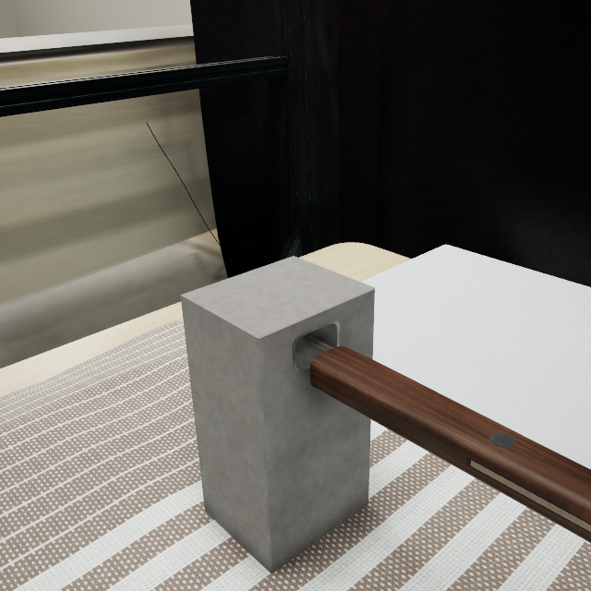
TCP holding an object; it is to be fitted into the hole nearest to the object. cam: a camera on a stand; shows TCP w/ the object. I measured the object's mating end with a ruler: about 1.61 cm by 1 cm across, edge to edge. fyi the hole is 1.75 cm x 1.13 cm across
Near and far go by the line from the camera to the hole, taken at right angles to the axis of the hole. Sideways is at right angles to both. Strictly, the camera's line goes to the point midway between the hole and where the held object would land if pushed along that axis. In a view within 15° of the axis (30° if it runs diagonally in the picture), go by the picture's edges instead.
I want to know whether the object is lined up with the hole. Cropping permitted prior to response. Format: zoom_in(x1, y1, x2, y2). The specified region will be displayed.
zoom_in(240, 250, 460, 470)
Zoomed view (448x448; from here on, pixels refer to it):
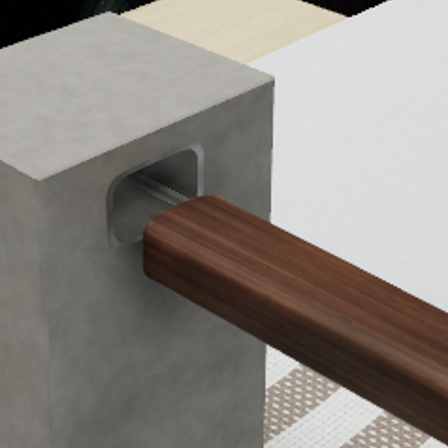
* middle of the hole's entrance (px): [156, 194]
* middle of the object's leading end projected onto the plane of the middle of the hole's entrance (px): [158, 223]
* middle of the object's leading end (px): [171, 230]
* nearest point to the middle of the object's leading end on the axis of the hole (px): [169, 201]
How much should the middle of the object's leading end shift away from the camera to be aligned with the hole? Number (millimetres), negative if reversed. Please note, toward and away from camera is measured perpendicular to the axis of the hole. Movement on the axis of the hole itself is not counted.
-3.6
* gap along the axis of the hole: 2.8 mm
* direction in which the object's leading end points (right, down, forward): [-0.66, -0.30, 0.69]
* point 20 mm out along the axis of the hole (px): [253, 245]
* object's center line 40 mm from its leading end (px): [384, 344]
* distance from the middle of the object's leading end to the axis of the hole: 5.1 mm
